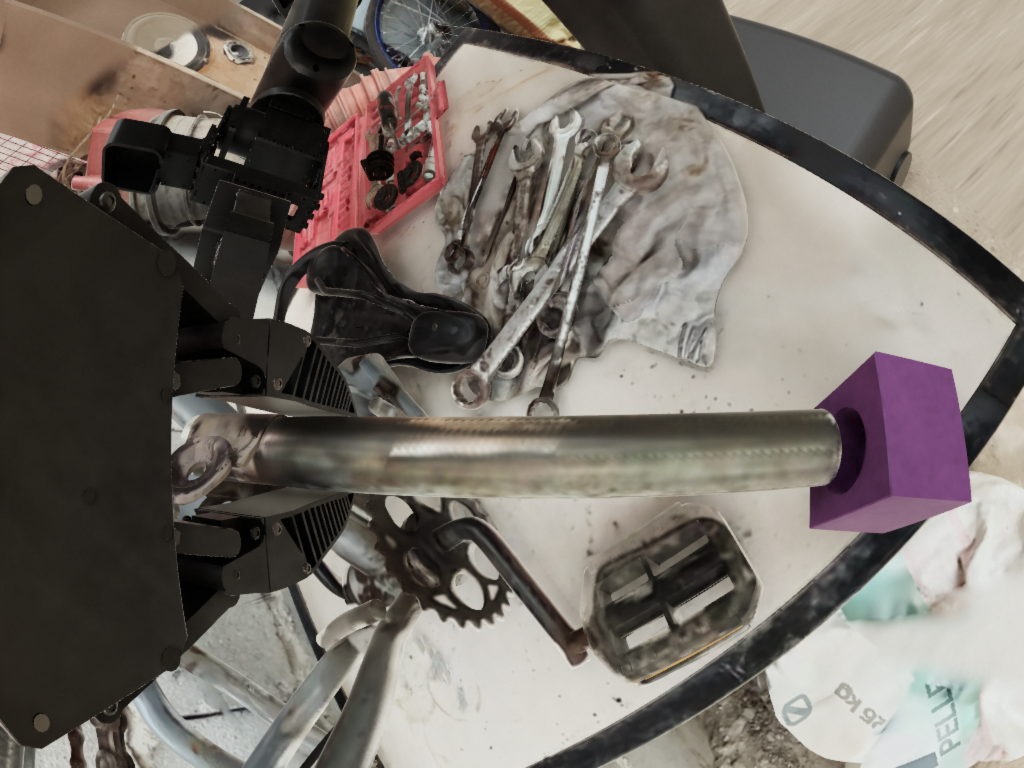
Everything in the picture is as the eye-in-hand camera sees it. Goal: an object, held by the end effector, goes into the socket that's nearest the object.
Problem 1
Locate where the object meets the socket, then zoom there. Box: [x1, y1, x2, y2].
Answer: [480, 290, 910, 720]
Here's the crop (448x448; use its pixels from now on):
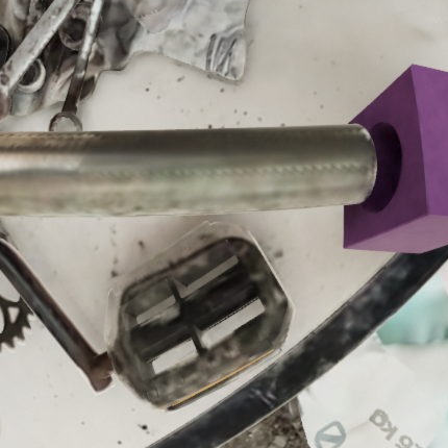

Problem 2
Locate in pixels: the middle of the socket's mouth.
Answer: (377, 167)

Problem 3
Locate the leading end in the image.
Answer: (357, 163)

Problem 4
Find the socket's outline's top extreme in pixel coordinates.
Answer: (382, 121)

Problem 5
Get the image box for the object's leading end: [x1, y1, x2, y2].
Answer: [339, 123, 377, 203]

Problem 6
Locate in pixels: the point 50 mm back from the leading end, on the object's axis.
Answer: (224, 171)

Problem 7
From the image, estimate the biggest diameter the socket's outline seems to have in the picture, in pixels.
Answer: 92 px

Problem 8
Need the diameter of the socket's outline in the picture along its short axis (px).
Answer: 45 px

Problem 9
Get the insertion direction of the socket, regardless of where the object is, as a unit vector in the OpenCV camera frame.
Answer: [0.98, 0.14, -0.15]

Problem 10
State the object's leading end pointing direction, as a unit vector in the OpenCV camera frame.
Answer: [0.99, -0.02, -0.12]

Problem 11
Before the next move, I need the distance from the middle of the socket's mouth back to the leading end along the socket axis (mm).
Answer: 7.8 mm

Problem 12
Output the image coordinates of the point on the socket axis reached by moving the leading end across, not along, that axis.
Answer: (359, 165)

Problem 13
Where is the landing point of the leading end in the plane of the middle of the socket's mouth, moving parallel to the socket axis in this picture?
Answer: (375, 166)

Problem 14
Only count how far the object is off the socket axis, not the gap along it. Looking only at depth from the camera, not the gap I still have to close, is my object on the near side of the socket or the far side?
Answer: It's on the far side.

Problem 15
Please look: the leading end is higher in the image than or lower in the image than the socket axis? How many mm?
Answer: Higher, 0.4 mm

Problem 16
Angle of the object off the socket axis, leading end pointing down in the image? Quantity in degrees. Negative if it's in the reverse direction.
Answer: -9

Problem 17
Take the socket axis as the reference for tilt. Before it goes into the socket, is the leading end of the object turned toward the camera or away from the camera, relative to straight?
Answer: away

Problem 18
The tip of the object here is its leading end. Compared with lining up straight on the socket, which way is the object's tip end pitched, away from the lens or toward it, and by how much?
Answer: Away from the lens, 2°

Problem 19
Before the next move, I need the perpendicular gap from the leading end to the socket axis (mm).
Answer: 1.7 mm
